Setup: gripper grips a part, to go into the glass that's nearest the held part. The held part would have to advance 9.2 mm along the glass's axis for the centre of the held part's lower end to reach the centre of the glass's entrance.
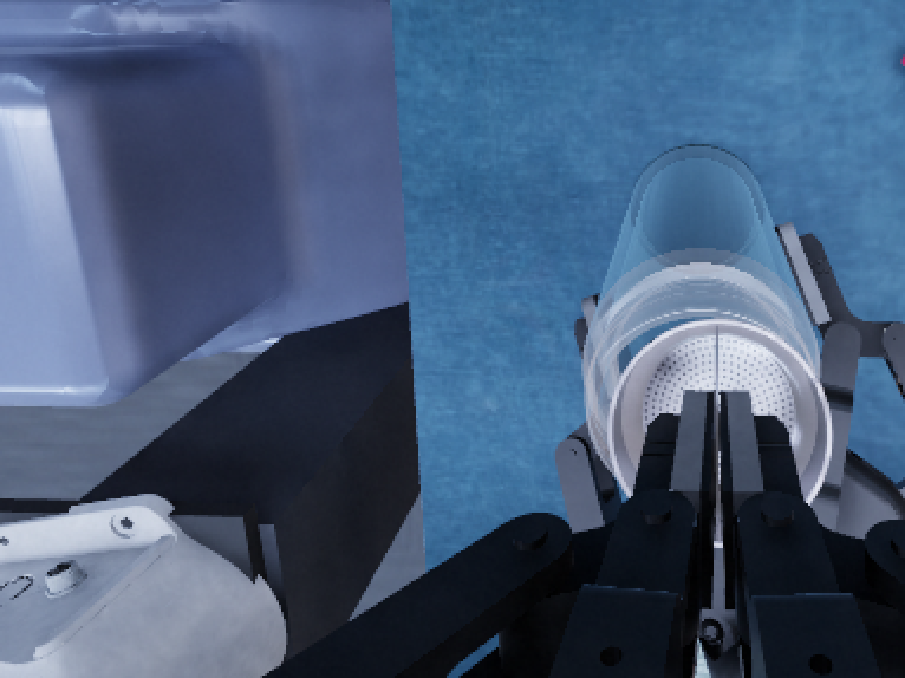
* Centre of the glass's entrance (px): x=701, y=414
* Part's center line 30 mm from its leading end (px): x=719, y=458
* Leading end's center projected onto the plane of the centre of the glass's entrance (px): x=716, y=392
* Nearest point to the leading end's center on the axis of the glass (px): x=702, y=436
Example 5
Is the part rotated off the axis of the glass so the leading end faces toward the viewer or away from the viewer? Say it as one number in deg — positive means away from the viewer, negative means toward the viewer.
16
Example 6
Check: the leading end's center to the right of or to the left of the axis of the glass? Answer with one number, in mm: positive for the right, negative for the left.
4.2
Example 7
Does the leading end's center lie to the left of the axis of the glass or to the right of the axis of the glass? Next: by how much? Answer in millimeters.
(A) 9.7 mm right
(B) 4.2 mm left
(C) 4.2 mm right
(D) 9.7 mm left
C
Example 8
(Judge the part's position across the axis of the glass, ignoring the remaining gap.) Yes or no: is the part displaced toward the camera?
Yes
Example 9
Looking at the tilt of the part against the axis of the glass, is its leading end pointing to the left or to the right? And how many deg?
Right, 1°
